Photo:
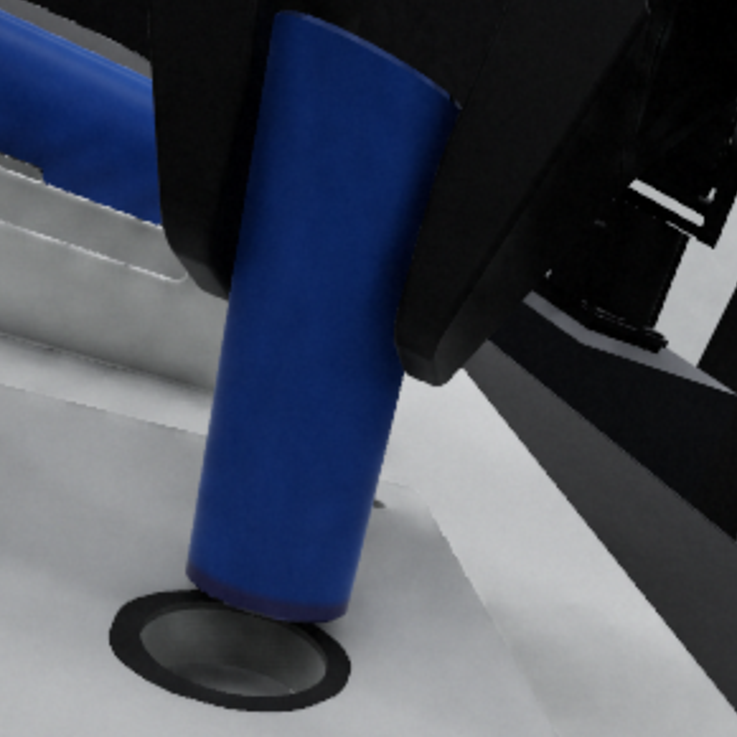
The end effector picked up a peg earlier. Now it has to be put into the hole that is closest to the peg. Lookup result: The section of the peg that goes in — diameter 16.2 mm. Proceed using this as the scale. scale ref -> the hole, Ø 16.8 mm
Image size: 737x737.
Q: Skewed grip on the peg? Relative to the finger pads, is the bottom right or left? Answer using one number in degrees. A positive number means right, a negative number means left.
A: 0

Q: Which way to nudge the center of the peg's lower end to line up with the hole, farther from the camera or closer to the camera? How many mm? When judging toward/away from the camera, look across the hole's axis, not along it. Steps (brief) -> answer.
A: Bottom at (269, 593), hole at (238, 646)
Gap along the axis ≈ 2.3 mm
Pushed straight in, it lands at (265, 611)
Its miss has a component of 40.1 px farther from the camera
Scale that way ≈ 4.78 px/mm
Offset = 40.1 / 4.78 = 8.4 mm
=> closer, 8.4 mm

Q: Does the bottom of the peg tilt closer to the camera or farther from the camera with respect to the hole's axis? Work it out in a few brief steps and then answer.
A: If it were straight, the peg would be seen about 62° from end-on
It's seen about 71° from end-on
Its top leans 71 - 62 = 9° farther from the camera, so its bottom points closer to the camera
=> closer

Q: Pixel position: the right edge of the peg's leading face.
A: (346, 612)

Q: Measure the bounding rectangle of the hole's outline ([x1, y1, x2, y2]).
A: [140, 601, 327, 696]

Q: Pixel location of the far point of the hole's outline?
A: (247, 606)

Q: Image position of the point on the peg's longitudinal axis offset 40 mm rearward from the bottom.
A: (350, 189)

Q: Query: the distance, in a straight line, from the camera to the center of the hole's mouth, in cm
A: 10.0 cm

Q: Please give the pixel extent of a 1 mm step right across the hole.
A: 11.1

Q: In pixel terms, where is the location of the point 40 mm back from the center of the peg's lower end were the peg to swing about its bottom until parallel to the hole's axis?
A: (350, 191)
